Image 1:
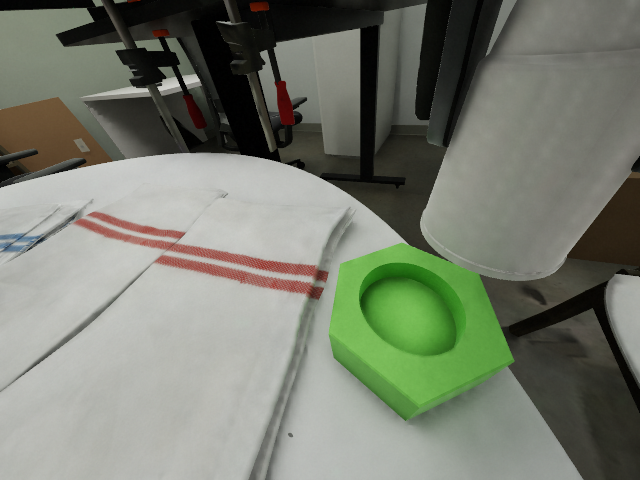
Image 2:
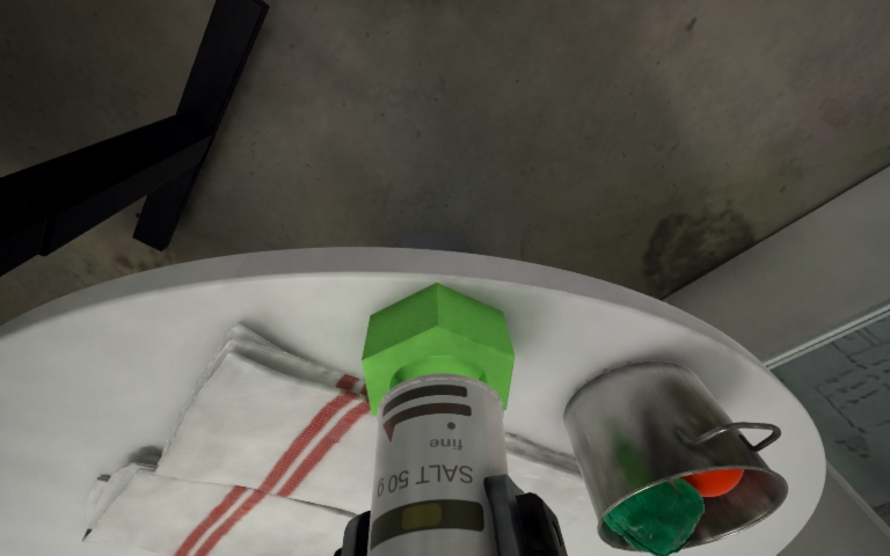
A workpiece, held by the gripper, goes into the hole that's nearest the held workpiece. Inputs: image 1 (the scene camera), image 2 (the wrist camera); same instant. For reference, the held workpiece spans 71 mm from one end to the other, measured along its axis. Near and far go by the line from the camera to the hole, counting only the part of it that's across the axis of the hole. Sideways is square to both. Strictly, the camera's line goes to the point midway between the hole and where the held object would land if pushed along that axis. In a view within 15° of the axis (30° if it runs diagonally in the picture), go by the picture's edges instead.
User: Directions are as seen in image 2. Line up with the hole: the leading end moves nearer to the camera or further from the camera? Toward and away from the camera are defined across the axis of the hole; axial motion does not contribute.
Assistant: further

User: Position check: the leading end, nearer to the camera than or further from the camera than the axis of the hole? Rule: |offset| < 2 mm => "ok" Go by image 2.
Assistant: nearer

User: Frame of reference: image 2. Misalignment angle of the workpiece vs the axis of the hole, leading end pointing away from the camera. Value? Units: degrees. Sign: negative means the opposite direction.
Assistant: 0

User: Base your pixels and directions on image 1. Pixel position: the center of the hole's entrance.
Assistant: x=408, y=301

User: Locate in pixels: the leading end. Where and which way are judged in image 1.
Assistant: x=482, y=233

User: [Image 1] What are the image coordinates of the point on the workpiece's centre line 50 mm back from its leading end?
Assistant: x=567, y=69

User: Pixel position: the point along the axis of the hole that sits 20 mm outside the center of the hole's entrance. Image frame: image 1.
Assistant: x=416, y=275

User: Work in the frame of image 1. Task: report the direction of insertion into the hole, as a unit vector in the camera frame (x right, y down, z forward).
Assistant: [0.12, 0.72, 0.68]

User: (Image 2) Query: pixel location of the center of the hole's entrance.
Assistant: x=439, y=387

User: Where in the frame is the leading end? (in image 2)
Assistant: x=440, y=412

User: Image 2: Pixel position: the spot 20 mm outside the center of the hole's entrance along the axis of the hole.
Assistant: x=440, y=425

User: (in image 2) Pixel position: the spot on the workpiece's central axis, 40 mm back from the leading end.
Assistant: x=444, y=537

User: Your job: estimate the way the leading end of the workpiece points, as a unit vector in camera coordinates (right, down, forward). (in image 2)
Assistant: [-0.03, -0.57, 0.82]

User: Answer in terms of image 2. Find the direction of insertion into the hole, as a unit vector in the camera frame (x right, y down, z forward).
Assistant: [-0.04, -0.57, 0.82]

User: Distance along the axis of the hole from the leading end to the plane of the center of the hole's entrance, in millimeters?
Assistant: 32.1 mm

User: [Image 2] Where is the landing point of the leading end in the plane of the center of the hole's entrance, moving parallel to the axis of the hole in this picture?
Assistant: x=438, y=348

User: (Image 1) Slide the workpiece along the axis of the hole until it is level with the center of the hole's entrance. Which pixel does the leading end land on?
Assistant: x=456, y=281

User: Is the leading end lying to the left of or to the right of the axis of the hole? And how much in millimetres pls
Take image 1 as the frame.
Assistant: right, 15.0 mm

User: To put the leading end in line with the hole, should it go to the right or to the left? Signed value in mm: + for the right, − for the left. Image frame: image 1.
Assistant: -15.0
